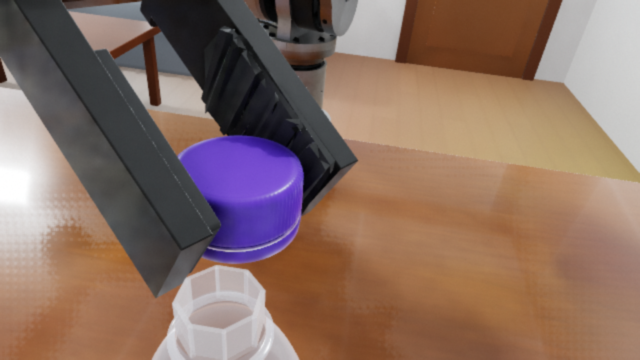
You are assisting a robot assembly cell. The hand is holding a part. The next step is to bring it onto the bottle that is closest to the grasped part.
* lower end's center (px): (239, 220)
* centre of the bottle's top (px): (220, 296)
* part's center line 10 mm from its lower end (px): (238, 187)
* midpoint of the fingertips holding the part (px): (259, 223)
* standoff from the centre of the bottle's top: 26 mm
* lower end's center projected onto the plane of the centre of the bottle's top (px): (240, 293)
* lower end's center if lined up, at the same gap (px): (216, 222)
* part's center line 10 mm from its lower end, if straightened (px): (238, 187)
